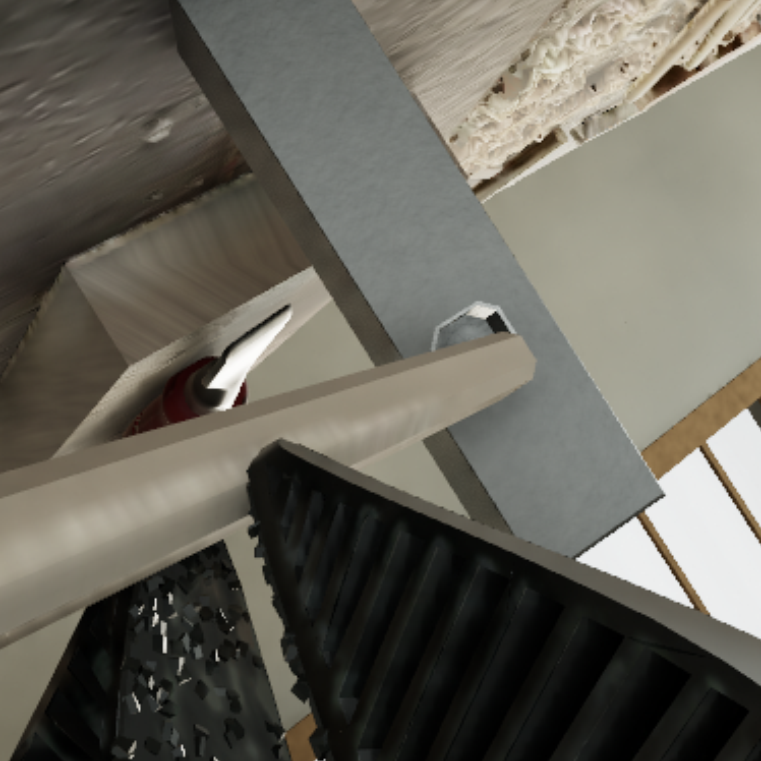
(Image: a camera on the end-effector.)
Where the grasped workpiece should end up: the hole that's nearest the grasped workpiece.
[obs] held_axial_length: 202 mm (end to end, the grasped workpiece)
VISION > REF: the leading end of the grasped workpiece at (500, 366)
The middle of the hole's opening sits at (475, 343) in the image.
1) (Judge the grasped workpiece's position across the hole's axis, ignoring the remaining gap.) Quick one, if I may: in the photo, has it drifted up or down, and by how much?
Down, 5 mm

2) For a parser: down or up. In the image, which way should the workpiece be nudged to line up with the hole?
up

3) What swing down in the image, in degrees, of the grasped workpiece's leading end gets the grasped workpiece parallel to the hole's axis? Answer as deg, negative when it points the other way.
10

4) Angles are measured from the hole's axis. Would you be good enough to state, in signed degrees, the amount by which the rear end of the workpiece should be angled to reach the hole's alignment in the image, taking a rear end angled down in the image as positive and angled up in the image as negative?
-10°

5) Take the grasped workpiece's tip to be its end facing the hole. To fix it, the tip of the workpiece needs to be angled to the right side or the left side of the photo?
It needs to be angled to the left side.

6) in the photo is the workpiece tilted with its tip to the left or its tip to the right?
right
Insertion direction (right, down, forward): [-0.20, 0.18, 0.96]

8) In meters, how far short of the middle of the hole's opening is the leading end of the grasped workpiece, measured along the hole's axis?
Unclear when looking along the axis: roughly 0.010 to 0.032 m. A side view would help.
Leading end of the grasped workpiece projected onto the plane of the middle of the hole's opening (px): (485, 373)
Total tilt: 26°
